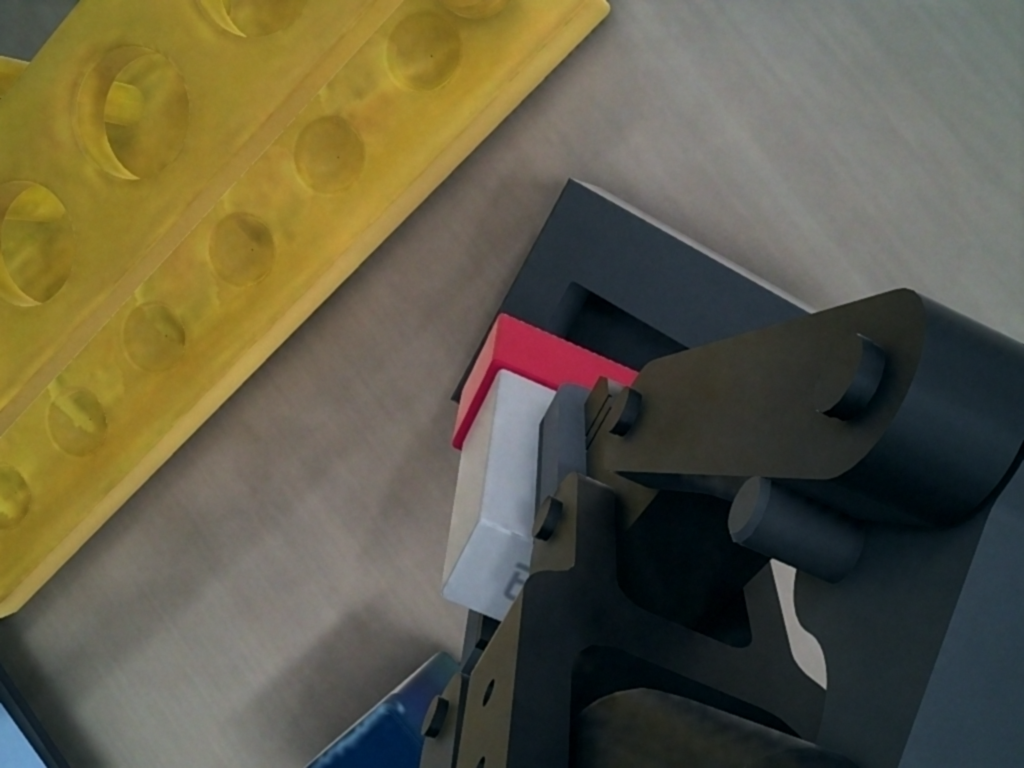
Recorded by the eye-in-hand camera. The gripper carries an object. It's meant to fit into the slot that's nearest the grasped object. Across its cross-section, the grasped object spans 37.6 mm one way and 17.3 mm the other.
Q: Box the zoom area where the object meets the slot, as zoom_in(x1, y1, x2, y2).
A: zoom_in(330, 140, 850, 660)
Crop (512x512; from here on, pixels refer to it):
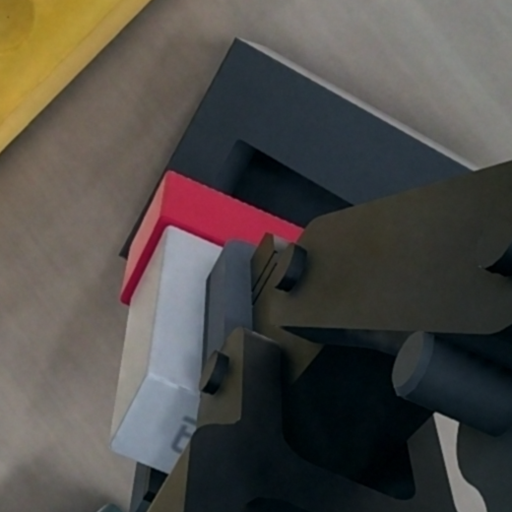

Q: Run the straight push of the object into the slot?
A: Not yet. Swing the object's back end 13 degrees left and 18 degrees up in the image, pivoting on its leading end. Shift the object 5.3 mm right and 1.8 mm up in the image. Then slide it straight in.

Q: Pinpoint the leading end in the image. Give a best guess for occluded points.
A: (242, 250)

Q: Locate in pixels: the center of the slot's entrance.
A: (297, 227)

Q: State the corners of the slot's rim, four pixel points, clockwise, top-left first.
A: (237, 137), (408, 237), (358, 319), (193, 219)

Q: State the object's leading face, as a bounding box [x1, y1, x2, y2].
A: [128, 168, 357, 327]

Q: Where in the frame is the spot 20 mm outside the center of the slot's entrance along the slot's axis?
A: (278, 237)

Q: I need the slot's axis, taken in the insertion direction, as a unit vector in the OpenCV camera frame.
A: [0.28, -0.10, 0.95]

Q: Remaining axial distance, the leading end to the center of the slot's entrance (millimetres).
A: Can't tell exactly from nearly end-on: roughly 16 to 39 mm. A side view would settle it.

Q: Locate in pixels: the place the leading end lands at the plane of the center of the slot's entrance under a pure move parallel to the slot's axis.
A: (272, 236)

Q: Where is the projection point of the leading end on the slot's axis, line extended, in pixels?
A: (271, 241)

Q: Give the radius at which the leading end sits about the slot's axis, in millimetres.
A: 5.6
